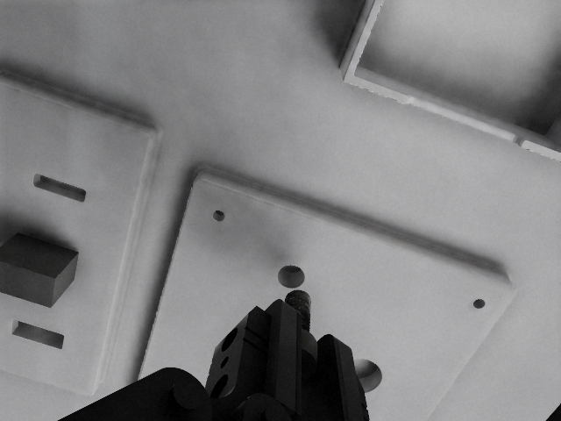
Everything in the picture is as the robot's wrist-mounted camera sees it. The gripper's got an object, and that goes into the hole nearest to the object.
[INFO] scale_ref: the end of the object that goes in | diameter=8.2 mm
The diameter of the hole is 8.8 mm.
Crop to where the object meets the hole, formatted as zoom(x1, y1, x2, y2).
zoom(260, 240, 360, 340)
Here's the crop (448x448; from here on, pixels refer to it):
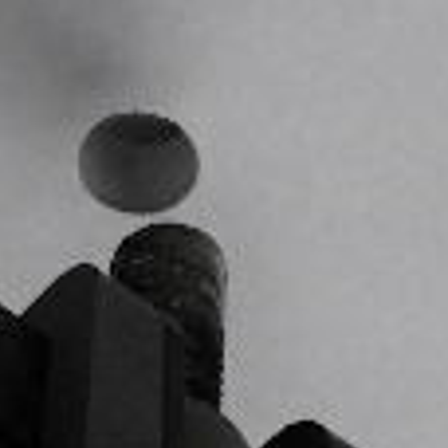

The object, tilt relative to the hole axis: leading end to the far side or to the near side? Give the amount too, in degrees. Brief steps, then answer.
If it were straight, the object would be seen about 37° from end-on
It's seen about 37° from end-on
Its rear end leans 37 - 37 = 0°
Answer: 0°

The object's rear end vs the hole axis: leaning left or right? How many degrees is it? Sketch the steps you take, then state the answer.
Leading end at (168, 267)
10 mm back along its center line: (161, 359)
If it were straight, that would be at (161, 360)
The difference has a component of 0.8 px left
At about 15.17 px/mm, that's 0.8 / 15.17 = 0.1 mm
Its rear end leans asin(0.1 / 10) = 1° that way, so its leading end points right
Answer: 1° left

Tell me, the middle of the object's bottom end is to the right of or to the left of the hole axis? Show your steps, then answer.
Leading end at (168, 267), hole at (137, 164)
Gap along the axis ≈ 10.2 mm
Pushed straight in, it lands at (174, 184)
Its miss has a component of 38.9 px right
Scale that way ≈ 13.44 px/mm
Offset = 38.9 / 13.44 = 2.9 mm
Answer: right

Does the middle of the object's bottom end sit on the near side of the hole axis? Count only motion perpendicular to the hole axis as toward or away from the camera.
no

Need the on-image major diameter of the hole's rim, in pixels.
120

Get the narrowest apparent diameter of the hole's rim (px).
99

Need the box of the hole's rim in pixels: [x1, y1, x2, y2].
[78, 114, 197, 214]

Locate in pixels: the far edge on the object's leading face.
(164, 315)

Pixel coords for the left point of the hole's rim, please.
(77, 159)

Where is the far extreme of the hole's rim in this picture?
(133, 214)
